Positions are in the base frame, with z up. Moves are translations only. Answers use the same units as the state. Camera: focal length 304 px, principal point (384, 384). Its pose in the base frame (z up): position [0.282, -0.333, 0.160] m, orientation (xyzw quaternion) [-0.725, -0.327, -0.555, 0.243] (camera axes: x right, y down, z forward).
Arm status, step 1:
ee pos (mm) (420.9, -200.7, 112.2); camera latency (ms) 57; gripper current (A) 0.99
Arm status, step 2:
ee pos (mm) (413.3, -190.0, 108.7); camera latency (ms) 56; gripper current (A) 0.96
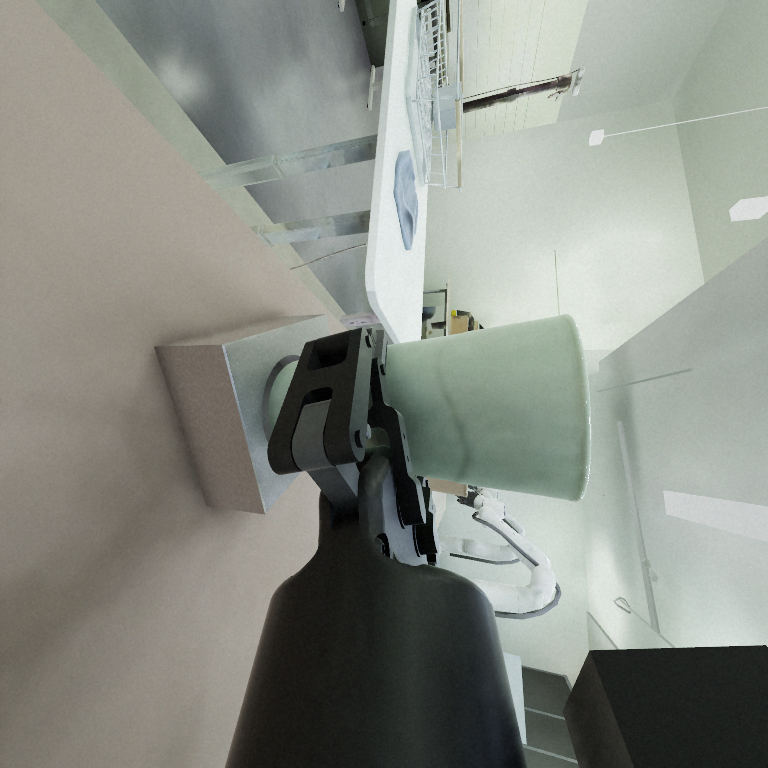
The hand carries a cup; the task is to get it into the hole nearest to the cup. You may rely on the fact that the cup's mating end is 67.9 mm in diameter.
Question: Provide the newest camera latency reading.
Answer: 56 ms

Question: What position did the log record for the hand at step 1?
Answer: (420.9, -200.7, 112.2)
